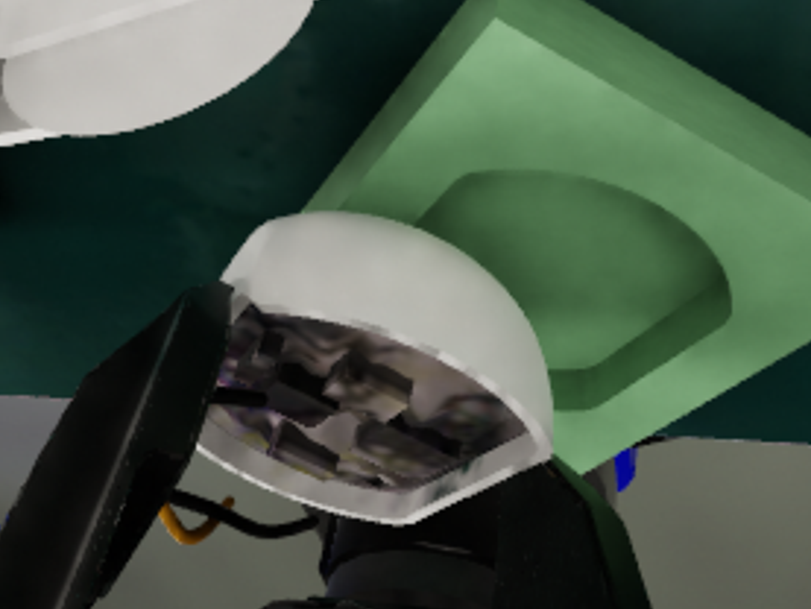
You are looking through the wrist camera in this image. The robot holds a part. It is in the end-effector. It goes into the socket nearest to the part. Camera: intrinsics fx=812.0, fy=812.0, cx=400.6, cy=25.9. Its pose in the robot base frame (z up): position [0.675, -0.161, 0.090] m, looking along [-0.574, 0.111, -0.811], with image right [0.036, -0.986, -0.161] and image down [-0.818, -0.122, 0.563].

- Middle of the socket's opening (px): (533, 304)
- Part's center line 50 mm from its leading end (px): (303, 554)
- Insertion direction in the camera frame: [0.16, -0.56, 0.81]
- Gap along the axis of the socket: 6 mm
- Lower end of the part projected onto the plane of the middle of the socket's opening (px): (378, 277)
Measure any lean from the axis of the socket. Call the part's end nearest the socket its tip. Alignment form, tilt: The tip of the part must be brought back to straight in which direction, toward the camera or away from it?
The tip must be brought back 4° away from the camera.
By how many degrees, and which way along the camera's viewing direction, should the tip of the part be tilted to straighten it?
4° away from the camera
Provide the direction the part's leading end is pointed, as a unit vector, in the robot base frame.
[0.08, -0.05, -1.00]
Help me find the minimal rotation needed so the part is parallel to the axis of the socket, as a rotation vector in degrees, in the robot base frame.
[3, 4, 0]
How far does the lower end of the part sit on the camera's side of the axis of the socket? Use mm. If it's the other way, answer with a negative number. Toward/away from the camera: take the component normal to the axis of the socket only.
1
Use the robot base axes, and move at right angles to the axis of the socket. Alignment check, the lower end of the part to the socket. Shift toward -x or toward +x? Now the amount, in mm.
-x, 1 mm
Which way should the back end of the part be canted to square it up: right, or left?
It should be canted right.
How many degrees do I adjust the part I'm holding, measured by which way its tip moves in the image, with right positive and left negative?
-3°
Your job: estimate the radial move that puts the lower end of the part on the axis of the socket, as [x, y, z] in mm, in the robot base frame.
[-0.9, -34.6, 0.0]
